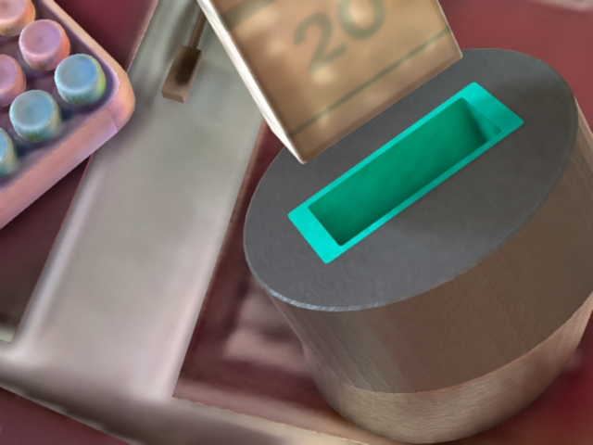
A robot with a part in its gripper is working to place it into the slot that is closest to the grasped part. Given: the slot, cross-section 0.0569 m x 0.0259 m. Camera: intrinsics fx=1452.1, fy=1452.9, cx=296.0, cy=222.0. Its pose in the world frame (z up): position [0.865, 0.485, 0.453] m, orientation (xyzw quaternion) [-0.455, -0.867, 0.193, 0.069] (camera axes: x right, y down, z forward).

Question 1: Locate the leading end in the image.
(365, 94)

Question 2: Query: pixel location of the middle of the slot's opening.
(402, 169)

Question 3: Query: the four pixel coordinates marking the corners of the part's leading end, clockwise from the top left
(270, 129), (425, 26), (464, 56), (303, 165)

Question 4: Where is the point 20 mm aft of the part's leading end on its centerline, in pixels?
(338, 40)

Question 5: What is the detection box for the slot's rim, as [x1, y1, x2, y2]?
[306, 96, 502, 247]

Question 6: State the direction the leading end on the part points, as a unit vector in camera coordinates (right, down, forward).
[0.41, 0.68, 0.60]

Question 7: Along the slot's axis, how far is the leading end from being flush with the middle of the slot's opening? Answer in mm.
24.4 mm

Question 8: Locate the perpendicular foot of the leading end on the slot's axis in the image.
(366, 108)

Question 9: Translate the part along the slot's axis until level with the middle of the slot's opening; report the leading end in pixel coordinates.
(401, 154)

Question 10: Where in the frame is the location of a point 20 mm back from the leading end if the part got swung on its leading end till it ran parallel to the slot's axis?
(334, 41)

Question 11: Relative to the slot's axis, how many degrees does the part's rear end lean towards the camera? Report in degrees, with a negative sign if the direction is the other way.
2

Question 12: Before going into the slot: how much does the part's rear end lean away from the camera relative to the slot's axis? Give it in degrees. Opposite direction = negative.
-2

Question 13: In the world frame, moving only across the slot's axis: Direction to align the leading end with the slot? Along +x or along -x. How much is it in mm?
5.3 mm +x

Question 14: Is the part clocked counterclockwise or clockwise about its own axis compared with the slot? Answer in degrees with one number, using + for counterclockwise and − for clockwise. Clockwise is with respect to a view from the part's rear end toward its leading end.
1

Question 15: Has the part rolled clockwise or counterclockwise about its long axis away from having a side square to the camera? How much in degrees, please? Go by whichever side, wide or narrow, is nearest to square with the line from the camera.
11° counterclockwise

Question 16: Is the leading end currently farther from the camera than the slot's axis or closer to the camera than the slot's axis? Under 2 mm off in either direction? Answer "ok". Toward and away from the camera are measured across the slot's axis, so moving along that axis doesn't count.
farther

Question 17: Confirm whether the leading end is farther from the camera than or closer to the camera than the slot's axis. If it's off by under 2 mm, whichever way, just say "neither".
farther

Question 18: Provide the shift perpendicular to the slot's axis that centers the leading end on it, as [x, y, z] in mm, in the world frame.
[5.3, 3.8, 3.2]

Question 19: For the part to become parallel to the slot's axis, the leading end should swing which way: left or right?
right

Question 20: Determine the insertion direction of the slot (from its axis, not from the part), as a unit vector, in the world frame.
[0.08, 0.56, -0.82]

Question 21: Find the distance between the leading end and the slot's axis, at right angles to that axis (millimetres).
7.2
